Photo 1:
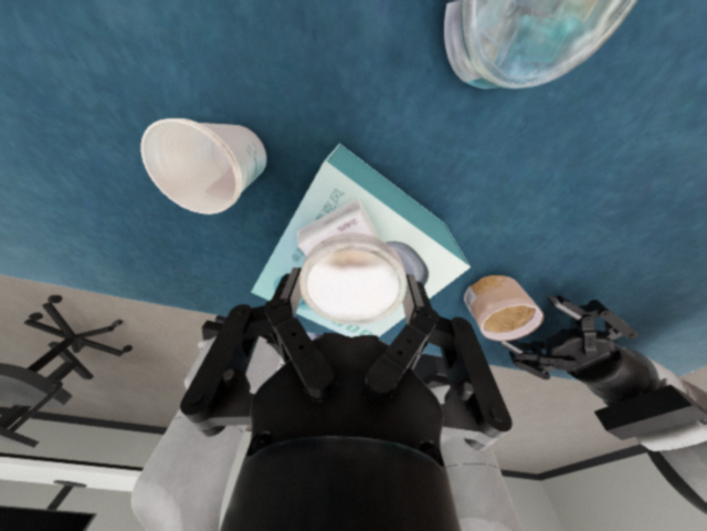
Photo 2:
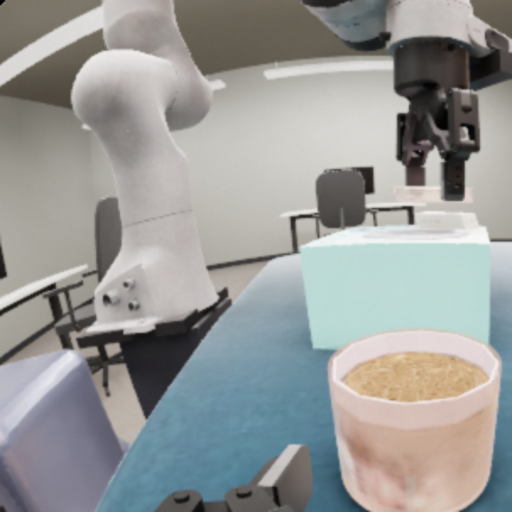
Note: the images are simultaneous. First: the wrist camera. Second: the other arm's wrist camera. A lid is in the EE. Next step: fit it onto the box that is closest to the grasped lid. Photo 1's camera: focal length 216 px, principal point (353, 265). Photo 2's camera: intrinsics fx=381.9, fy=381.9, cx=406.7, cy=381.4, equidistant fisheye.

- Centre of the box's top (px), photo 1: (352, 281)
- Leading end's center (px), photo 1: (353, 278)
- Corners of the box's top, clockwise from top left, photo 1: (324, 160), (471, 267), (368, 346), (250, 292)
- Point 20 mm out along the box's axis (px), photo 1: (351, 294)
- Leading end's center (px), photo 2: (432, 201)
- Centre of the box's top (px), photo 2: (406, 231)
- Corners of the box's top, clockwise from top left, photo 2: (298, 246), (353, 226), (485, 225), (490, 242)
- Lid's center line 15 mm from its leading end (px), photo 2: (432, 187)
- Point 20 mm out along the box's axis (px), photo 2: (405, 212)
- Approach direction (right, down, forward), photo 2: [0.03, 0.88, 0.47]
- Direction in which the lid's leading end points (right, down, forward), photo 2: [0.01, 0.88, 0.47]
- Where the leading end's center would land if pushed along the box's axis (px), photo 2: (432, 229)
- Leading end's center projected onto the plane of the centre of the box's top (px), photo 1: (354, 257)
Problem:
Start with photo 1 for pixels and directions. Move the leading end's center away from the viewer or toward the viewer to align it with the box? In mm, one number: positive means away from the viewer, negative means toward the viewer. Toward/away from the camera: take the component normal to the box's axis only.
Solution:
+29.2
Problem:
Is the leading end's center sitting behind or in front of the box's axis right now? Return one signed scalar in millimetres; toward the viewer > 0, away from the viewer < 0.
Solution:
+29.2
